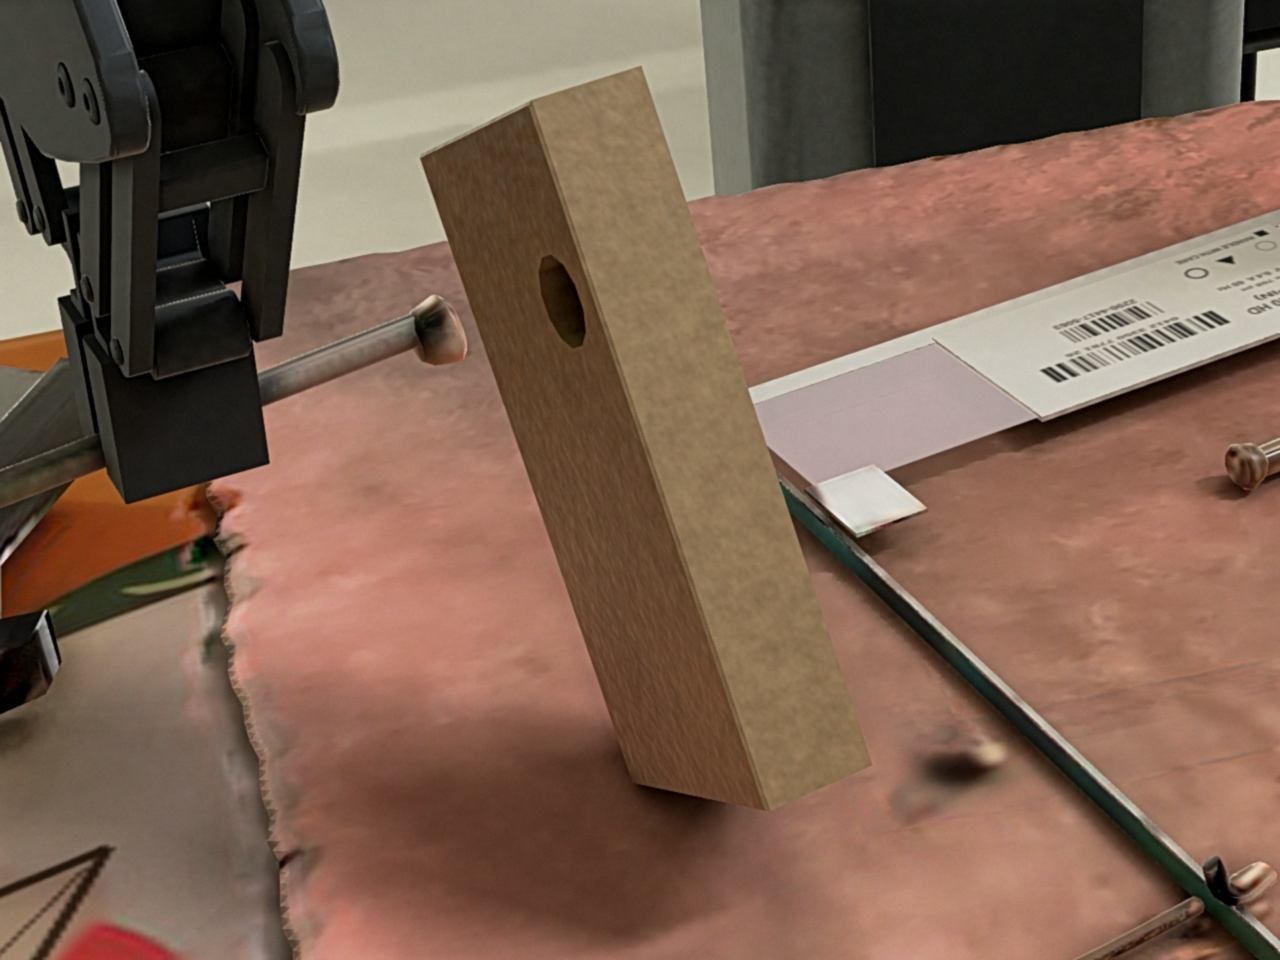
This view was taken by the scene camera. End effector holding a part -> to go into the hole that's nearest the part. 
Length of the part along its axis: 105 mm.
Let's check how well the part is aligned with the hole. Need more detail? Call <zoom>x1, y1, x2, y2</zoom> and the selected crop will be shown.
<zoom>230, 0, 810, 580</zoom>
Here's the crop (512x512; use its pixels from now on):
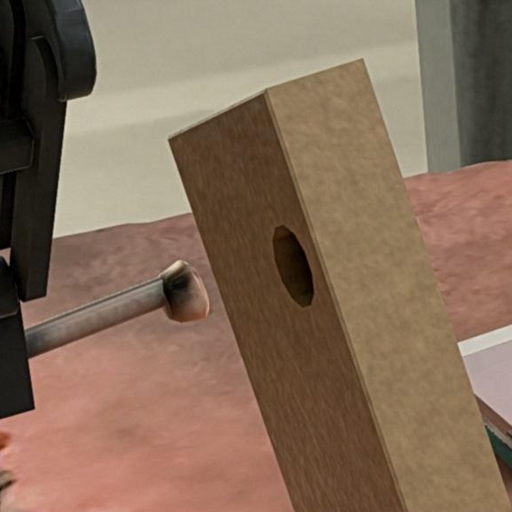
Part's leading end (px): [198, 287]
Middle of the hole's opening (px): [293, 266]
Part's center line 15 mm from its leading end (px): [103, 324]
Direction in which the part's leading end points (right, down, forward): [0.88, -0.37, 0.29]
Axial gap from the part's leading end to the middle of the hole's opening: 17.8 mm
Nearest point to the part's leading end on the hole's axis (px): [186, 303]
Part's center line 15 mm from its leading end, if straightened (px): [103, 320]
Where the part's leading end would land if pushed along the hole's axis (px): [306, 249]

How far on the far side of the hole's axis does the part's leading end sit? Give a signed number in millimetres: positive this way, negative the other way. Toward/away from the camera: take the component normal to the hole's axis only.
-7.5

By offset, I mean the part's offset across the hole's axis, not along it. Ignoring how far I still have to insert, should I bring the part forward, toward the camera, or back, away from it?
I should bring it back.

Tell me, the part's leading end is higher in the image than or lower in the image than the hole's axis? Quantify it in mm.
1.6 mm higher

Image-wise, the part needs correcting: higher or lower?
Lower

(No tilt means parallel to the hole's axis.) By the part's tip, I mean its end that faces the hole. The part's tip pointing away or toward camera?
toward
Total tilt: 5°
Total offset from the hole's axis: 7.7 mm
